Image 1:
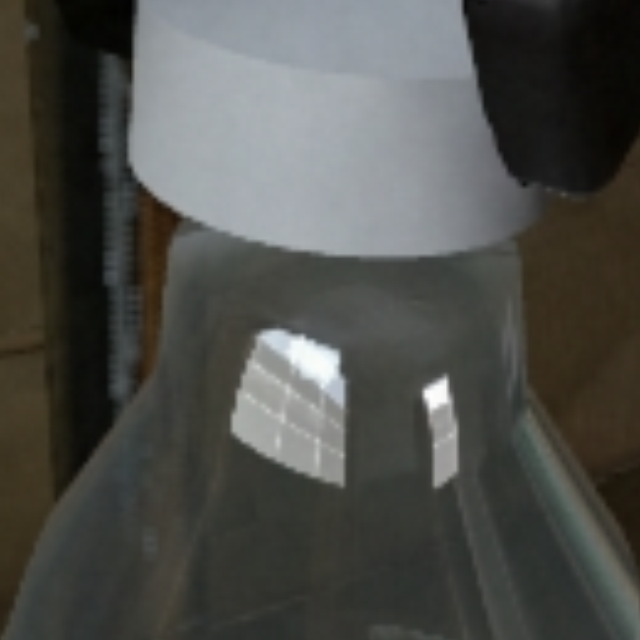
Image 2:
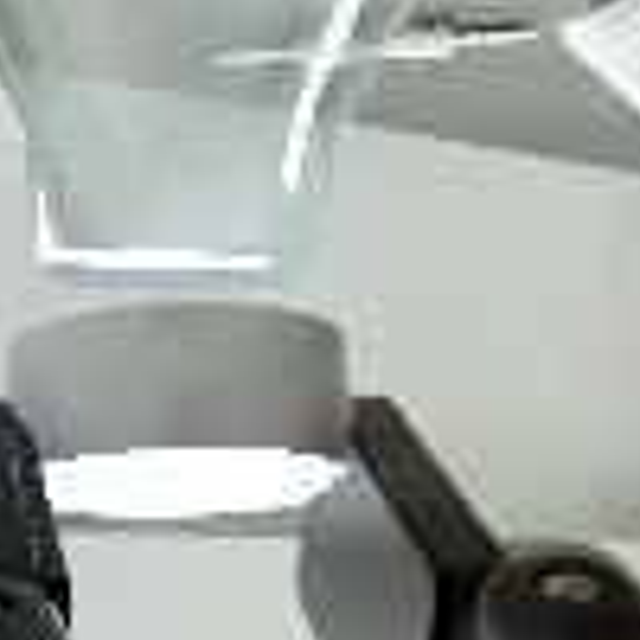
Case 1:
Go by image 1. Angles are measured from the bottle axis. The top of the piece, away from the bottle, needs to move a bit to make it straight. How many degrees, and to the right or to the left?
4° to the left

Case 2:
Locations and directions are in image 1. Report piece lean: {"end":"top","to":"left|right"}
{"end":"top","to":"right"}

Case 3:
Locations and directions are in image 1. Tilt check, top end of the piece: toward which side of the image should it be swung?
Left

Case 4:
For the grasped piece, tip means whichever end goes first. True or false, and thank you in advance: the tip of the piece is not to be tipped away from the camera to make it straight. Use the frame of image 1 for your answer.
False

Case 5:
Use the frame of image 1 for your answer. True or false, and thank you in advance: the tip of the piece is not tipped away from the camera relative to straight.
True

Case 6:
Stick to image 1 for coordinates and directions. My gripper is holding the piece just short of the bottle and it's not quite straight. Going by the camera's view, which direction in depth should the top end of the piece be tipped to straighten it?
Toward the camera
